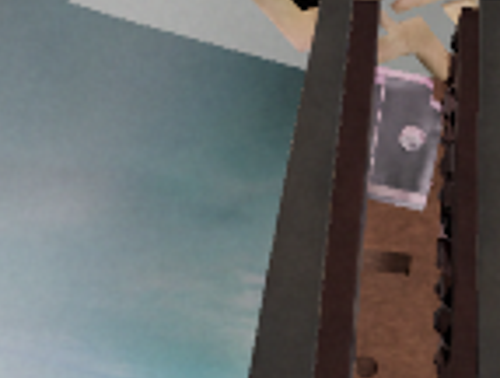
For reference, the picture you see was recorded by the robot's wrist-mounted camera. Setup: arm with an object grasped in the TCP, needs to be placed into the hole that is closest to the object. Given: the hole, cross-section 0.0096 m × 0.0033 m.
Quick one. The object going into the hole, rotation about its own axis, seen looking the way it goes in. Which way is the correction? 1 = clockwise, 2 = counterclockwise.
2

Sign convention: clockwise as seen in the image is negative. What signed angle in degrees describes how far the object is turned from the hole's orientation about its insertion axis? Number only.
-7

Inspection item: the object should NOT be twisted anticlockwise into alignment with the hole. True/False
False

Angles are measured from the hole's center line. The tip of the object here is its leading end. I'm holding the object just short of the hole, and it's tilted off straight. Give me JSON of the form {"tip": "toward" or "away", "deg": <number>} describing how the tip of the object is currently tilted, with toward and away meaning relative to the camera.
{"tip": "toward", "deg": 11}

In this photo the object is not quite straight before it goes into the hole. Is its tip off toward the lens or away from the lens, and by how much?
Toward the lens, 11°

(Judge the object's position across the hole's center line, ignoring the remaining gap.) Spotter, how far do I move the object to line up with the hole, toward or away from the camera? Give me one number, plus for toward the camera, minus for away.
+2.1 mm

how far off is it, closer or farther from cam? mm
farther, 2.1 mm

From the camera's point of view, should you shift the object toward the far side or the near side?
The near side

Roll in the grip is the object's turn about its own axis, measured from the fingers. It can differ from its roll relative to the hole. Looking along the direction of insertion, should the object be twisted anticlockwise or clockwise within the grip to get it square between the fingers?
anticlockwise
